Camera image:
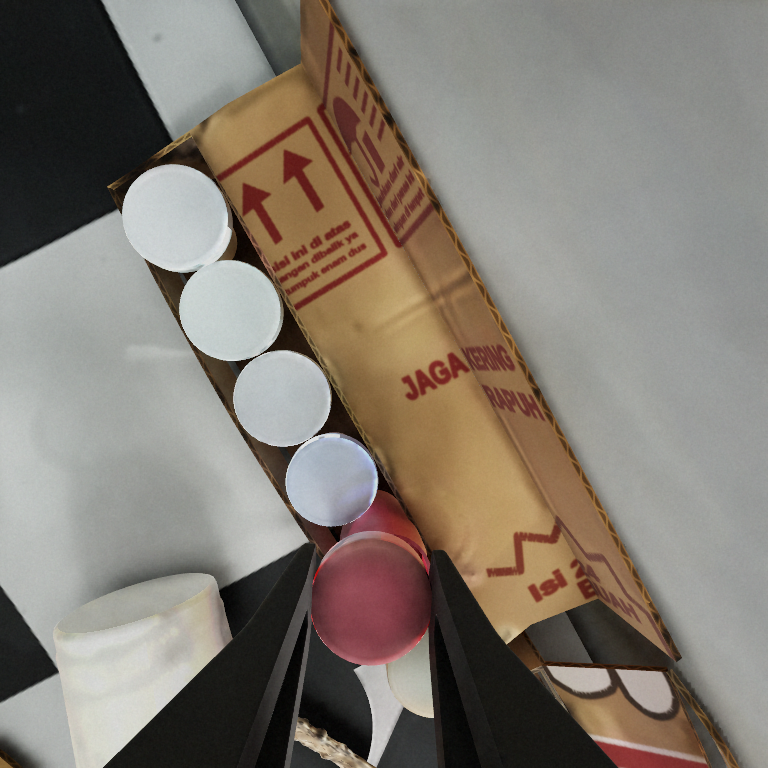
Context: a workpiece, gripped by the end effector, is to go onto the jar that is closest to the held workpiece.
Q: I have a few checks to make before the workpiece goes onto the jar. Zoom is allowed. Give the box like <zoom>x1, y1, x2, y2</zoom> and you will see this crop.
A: <zoom>250, 470, 460, 680</zoom>
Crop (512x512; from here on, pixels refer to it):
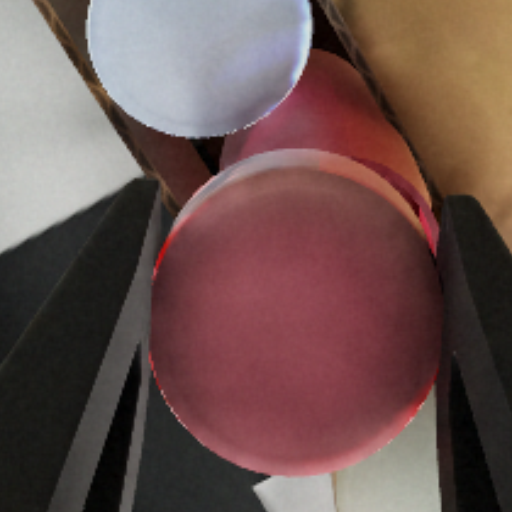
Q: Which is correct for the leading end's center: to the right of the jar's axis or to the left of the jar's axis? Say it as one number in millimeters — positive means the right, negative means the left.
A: -4.7
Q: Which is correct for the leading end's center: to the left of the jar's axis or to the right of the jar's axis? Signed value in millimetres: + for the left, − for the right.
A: 4.7
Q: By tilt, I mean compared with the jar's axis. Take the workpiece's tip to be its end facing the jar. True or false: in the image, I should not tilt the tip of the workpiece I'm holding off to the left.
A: False
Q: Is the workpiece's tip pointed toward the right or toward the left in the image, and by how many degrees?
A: Toward the right, 3°
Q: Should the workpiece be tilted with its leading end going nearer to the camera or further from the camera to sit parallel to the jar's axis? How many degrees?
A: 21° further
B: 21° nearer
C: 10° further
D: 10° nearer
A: D
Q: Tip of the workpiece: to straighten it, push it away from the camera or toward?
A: Toward
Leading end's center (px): (296, 292)
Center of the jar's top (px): (334, 263)
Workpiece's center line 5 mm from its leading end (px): (296, 308)
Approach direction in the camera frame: [-0.09, -0.07, 0.99]
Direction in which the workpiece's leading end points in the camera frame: [-0.02, 0.09, 1.00]
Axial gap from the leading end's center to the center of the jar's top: 6.6 mm
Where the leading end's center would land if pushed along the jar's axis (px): (292, 263)
